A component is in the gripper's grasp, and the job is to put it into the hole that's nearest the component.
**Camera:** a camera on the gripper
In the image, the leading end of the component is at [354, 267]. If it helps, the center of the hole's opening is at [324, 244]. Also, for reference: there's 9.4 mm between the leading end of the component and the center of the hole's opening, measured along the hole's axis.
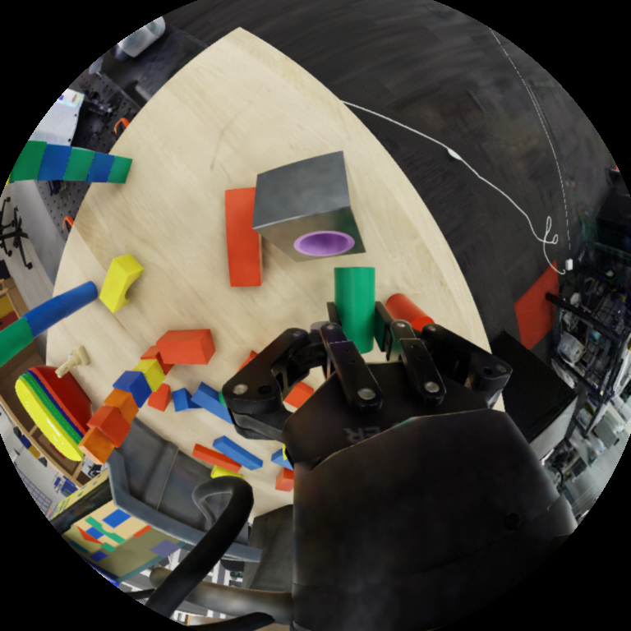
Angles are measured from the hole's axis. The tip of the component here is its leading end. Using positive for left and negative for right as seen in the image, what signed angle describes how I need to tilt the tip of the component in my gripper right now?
3°
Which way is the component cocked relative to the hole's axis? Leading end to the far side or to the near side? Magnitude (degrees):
20° to the near side
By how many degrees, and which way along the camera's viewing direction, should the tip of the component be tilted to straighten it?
20° away from the camera
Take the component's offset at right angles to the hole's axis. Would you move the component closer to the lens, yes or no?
Yes
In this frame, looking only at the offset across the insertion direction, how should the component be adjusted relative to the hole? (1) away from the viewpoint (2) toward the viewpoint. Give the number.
2
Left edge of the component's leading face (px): [333, 267]
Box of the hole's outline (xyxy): [298, 233, 349, 254]
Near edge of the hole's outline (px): [321, 233]
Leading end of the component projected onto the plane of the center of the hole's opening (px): [353, 254]
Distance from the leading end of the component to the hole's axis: 27.8 mm
